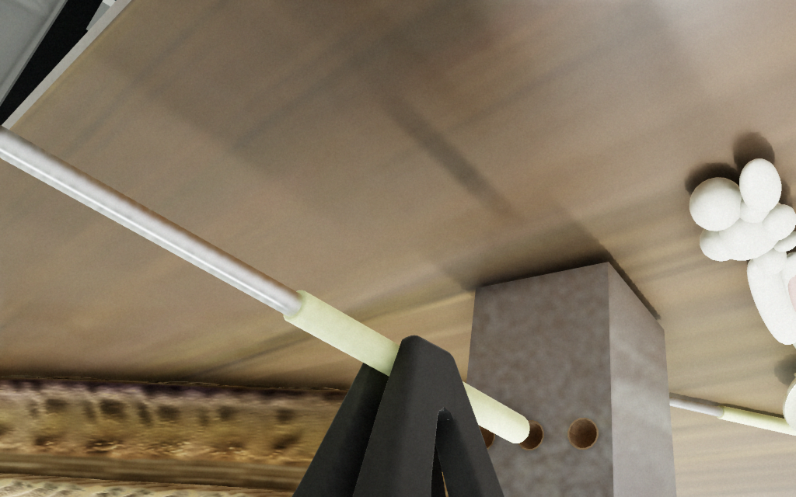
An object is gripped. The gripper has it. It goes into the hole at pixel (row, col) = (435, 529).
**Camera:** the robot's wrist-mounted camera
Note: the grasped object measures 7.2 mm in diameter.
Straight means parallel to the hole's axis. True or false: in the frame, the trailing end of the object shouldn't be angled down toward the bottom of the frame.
True
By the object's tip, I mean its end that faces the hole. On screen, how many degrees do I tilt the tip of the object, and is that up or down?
2°, down
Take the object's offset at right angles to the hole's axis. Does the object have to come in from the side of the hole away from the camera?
No
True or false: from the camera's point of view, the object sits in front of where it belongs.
True
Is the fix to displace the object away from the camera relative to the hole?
Yes
